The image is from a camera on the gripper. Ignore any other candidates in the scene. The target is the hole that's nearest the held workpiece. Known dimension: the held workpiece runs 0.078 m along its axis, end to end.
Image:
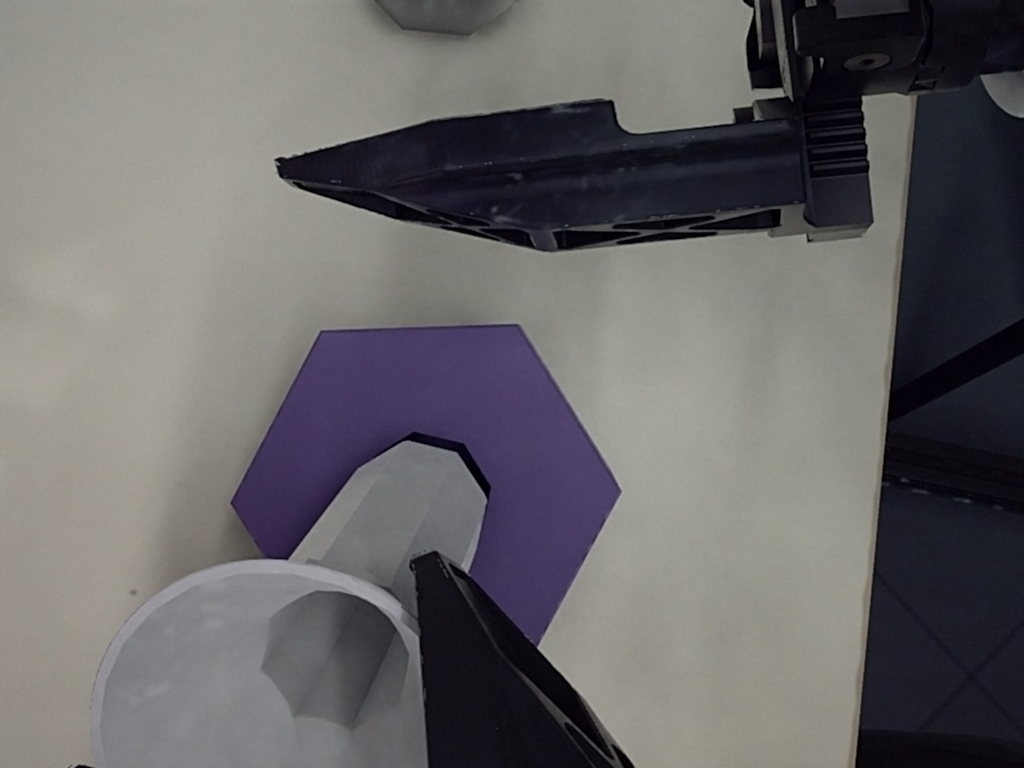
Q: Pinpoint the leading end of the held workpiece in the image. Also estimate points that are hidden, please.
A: (421, 501)
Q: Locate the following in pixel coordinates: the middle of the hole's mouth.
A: (424, 497)
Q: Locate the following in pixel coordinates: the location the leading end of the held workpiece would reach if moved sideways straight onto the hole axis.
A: (414, 512)
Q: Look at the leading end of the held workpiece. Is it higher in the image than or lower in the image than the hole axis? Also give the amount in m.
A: higher, 0.0019 m
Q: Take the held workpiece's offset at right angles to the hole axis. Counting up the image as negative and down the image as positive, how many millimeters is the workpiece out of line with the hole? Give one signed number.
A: -1.9 mm
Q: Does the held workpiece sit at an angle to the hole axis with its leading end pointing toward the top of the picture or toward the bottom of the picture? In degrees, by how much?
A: up, 11°
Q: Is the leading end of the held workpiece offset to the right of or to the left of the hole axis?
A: right
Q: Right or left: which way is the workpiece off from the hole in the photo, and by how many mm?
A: Right, 1.2 mm
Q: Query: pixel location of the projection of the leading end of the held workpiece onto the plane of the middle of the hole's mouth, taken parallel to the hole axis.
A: (431, 487)
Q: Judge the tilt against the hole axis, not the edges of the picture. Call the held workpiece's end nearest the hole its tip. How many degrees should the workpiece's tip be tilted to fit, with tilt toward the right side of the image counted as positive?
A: -5°
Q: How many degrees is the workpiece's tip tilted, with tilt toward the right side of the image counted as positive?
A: 5°
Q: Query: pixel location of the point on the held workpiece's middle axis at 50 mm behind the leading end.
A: (349, 632)
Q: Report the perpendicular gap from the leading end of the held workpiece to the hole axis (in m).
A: 0.0022 m
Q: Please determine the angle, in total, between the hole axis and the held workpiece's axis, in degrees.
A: 13°
